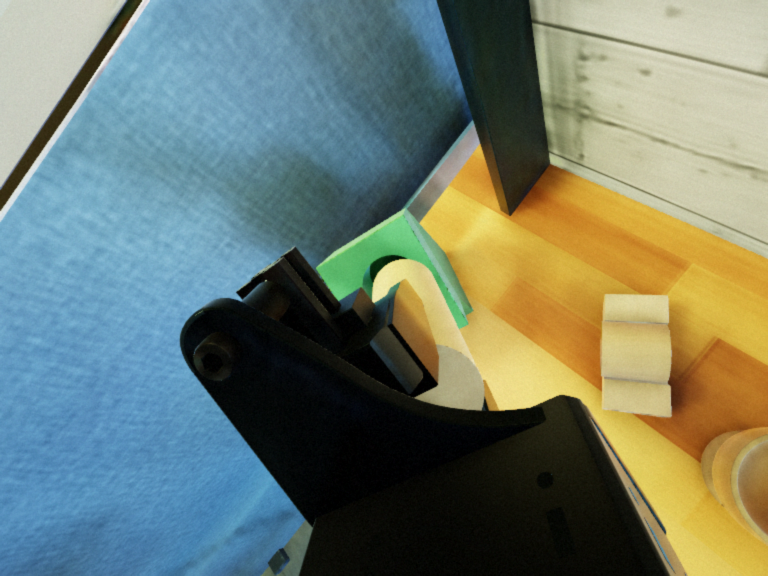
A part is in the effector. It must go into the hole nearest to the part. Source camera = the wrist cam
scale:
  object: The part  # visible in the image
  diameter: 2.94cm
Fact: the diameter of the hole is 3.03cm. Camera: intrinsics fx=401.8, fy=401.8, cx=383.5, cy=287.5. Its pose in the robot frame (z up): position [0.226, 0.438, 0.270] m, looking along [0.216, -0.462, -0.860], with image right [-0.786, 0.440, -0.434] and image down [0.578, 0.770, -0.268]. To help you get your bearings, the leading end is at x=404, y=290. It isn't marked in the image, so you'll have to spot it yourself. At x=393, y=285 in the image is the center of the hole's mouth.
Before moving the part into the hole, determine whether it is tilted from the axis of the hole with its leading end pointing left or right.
Left
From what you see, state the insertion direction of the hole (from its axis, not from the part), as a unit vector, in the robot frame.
[0.00, -0.61, -0.79]
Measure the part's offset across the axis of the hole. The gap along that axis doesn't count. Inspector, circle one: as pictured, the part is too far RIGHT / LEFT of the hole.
Right
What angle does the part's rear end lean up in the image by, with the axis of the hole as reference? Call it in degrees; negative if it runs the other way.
-2.2
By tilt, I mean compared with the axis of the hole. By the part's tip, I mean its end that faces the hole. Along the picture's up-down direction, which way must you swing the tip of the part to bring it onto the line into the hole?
Downward
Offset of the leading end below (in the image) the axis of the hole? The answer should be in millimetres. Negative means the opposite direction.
-0.9
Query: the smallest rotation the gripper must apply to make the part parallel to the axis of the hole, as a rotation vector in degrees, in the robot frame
[5, 2, -2]
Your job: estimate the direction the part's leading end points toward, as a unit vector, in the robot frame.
[0.04, -0.67, -0.74]
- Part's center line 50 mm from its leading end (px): x=413, y=334
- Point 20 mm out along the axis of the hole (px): x=390, y=296
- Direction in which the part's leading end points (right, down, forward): [-0.01, -0.29, 0.96]
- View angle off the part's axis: 17.8°
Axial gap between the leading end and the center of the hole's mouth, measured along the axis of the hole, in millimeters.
Hard to tell when looking along the axis: roughly 0 to 15 mm. A look from the side would help.
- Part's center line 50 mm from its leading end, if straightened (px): x=400, y=328
